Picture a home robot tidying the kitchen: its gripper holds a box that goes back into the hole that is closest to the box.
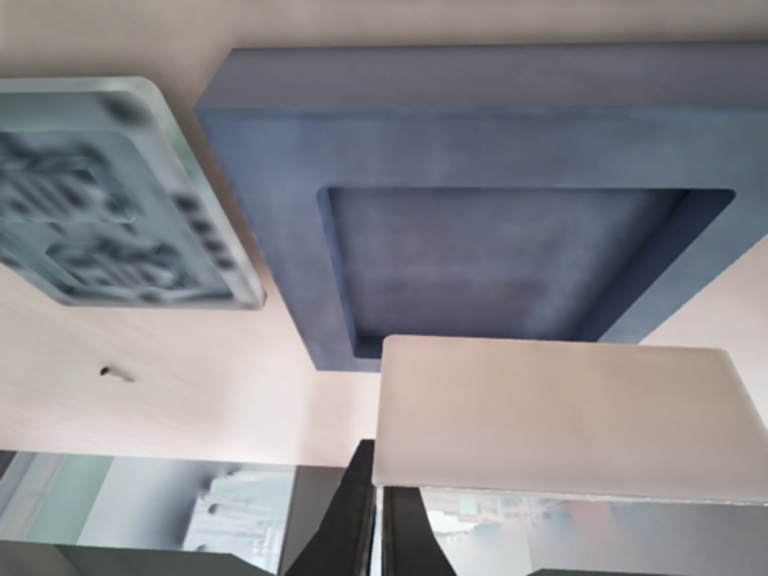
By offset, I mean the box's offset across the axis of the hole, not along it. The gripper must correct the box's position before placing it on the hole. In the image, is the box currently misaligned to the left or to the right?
To the right

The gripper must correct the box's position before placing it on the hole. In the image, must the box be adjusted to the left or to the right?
To the left

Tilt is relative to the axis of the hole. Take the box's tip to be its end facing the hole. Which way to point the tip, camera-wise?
Away from the camera.

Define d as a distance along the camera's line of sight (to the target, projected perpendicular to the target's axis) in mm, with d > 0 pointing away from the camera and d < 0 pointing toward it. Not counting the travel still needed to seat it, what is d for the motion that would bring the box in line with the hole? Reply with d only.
-30.5

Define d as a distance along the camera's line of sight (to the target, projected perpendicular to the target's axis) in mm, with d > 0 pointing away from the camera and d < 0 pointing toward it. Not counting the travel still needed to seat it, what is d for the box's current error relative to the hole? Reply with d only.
30.5
